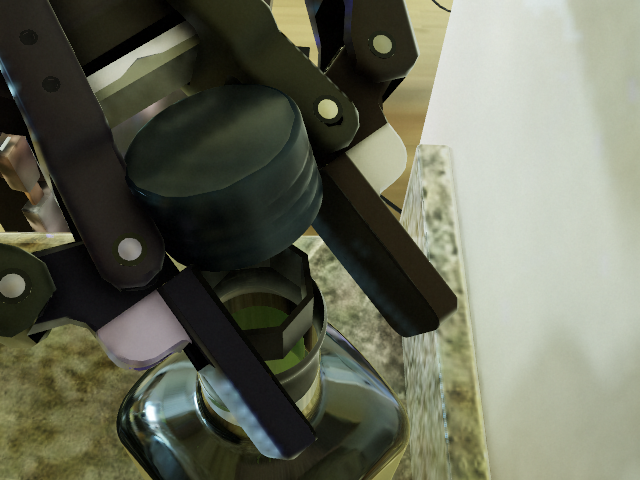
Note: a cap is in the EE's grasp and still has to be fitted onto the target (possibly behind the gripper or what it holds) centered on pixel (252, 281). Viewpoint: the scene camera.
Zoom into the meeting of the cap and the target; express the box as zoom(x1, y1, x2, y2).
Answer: zoom(100, 90, 430, 420)
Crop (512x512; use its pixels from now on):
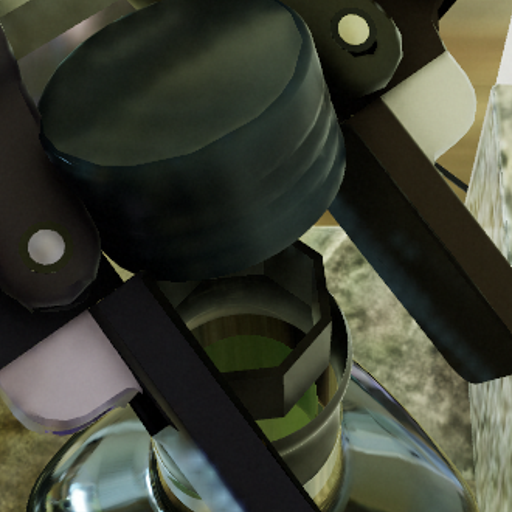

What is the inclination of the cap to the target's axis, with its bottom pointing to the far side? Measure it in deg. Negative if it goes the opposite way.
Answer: -15

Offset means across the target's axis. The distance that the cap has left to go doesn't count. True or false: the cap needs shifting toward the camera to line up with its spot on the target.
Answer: True

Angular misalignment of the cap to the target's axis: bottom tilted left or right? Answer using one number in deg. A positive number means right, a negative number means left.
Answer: 14

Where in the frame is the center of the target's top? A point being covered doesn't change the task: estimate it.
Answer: (236, 296)

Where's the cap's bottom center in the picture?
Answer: (217, 183)

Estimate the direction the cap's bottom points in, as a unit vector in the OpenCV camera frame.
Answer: [0.24, 0.69, 0.68]

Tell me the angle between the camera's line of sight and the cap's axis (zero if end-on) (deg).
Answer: 51 deg

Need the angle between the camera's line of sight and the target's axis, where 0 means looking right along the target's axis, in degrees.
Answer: 29 deg

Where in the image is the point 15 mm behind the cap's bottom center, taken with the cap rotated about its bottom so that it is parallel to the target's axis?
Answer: (210, 106)

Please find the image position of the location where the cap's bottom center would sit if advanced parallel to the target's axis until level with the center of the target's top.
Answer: (226, 276)

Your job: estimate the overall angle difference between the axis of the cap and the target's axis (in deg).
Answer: 21 deg
